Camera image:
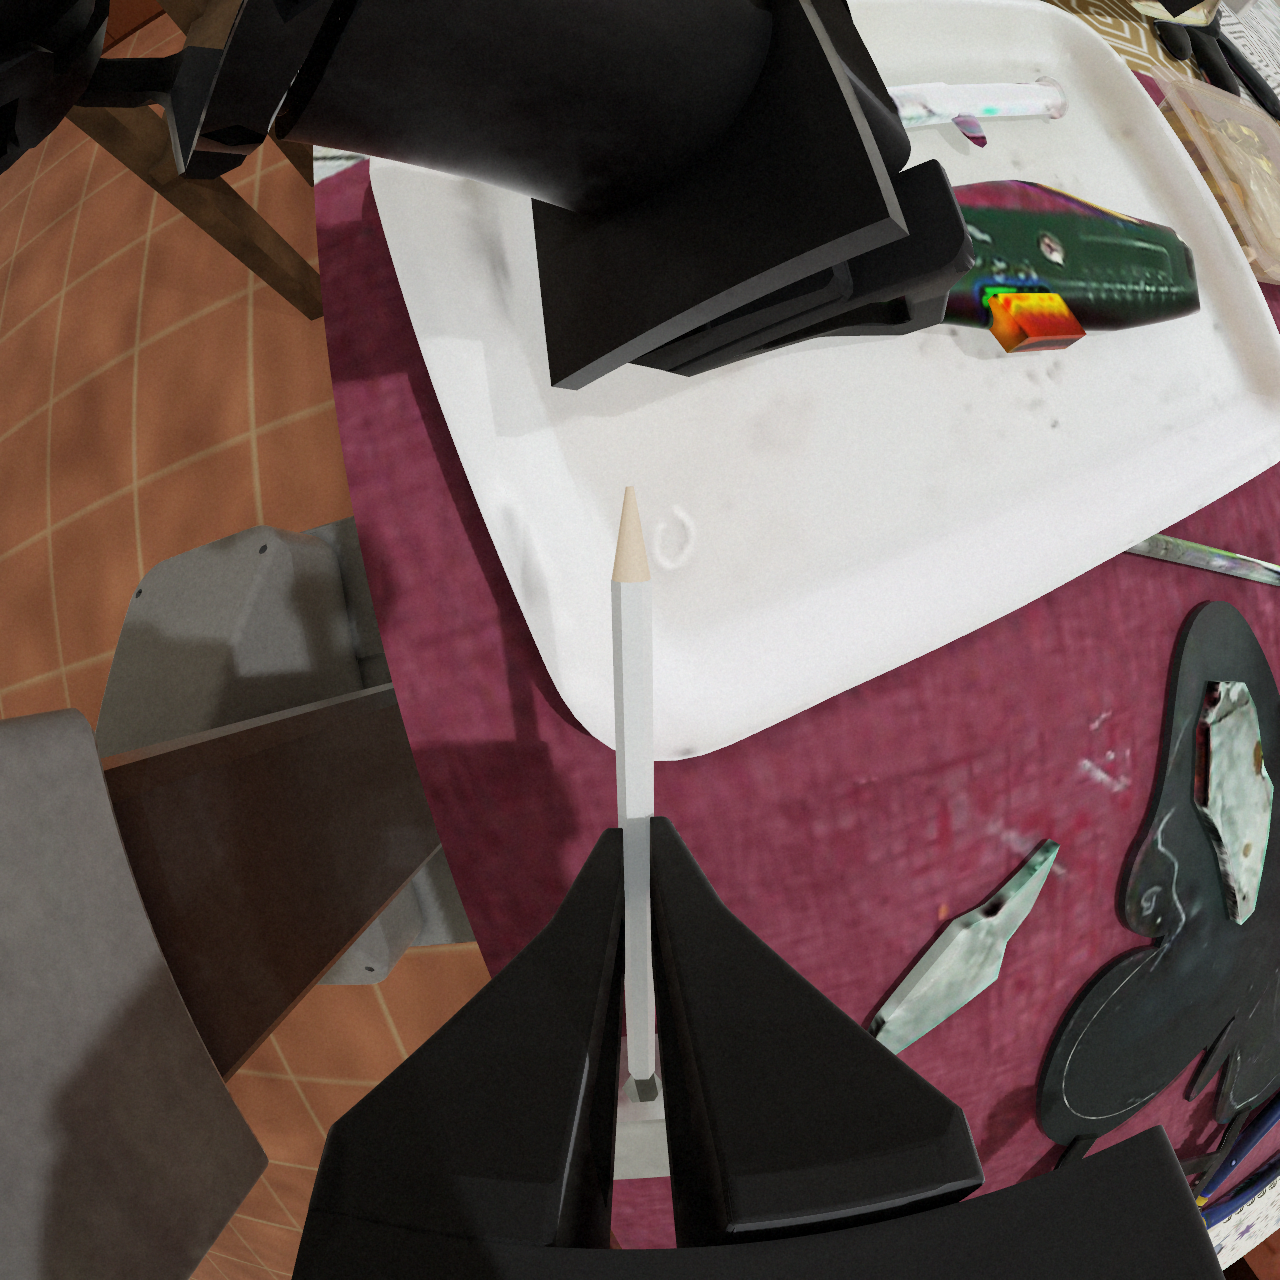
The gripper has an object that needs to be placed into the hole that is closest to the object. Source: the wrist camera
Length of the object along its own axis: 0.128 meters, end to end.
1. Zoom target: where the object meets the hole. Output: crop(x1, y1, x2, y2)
crop(570, 980, 730, 1140)
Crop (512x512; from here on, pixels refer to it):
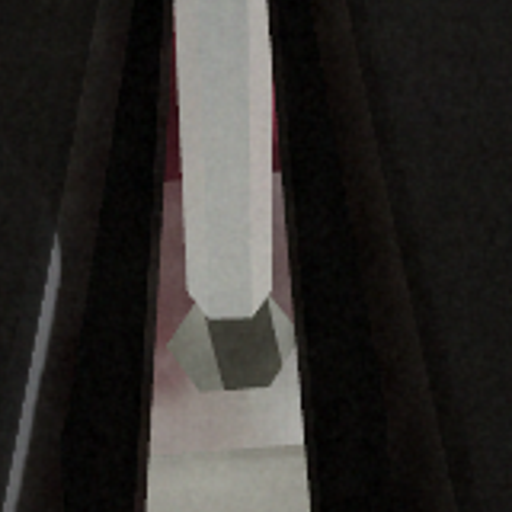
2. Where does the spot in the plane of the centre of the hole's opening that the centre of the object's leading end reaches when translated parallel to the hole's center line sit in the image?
[240, 335]
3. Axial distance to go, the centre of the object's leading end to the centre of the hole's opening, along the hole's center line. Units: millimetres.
6.4 mm
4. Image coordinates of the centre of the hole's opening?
[233, 341]
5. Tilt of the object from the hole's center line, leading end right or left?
left
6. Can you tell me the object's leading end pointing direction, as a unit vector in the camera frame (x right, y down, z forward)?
[0.02, 0.97, 0.26]
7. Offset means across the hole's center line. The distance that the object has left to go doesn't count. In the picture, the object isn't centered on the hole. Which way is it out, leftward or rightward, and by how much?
Rightward, 0.6 mm
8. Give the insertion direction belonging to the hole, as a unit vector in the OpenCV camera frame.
[0.13, 0.95, 0.27]
